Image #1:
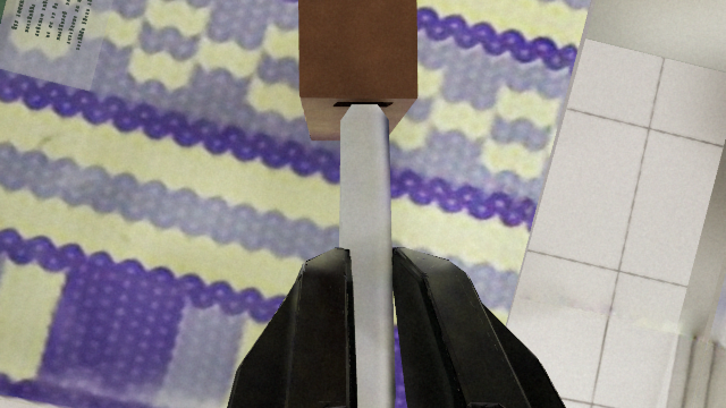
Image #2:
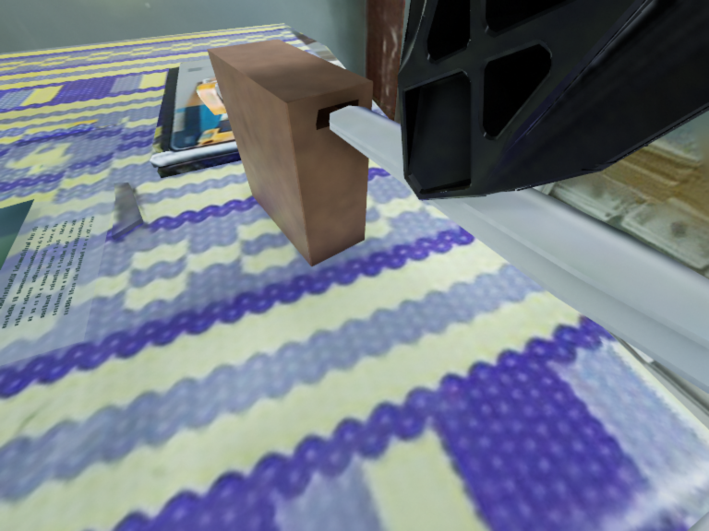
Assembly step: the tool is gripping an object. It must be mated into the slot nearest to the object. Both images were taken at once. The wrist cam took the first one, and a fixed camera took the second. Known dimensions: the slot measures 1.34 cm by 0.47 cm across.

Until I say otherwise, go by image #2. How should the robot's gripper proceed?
Twist the object 6° clockwise, as seen from its back end. Then push it straight in.

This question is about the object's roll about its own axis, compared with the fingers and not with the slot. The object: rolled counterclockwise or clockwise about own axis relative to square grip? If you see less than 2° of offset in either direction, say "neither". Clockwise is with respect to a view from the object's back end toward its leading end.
Counterclockwise
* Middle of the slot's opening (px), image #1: (362,104)
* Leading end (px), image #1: (364,105)
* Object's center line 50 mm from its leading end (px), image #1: (365,327)
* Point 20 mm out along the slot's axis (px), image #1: (363,192)
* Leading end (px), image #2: (339,113)
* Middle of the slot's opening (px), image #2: (337,114)
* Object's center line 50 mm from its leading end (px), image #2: (506,214)
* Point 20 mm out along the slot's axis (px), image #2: (388,144)
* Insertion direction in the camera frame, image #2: [-0.59, -0.62, 0.52]
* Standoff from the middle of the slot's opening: 0.2 mm
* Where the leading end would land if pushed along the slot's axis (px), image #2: (339,112)
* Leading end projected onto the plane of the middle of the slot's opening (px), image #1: (364,104)

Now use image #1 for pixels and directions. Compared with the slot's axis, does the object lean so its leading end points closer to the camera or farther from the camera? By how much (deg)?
0°
